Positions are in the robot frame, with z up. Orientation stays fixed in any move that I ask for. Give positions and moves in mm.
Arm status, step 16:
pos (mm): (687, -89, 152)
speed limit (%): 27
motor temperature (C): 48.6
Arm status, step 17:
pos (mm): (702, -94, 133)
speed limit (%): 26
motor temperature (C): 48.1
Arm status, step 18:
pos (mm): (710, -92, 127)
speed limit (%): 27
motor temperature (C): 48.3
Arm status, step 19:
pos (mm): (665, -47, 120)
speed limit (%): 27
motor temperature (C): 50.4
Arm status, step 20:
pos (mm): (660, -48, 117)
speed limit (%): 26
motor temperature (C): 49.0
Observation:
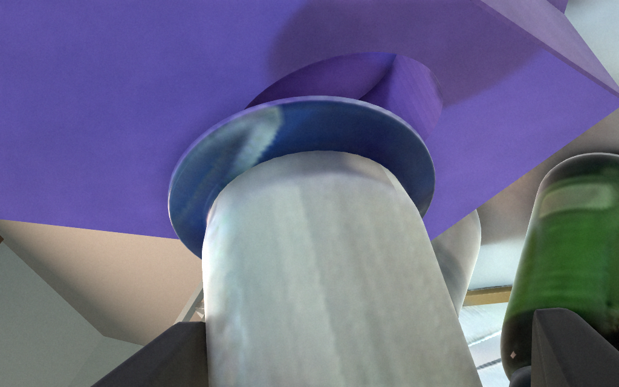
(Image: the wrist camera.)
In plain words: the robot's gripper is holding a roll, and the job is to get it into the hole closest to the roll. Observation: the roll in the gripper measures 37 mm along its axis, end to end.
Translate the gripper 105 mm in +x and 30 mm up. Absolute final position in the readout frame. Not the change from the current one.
(765, -48, 147)
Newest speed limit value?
26%
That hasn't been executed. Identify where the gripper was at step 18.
(710, -92, 127)
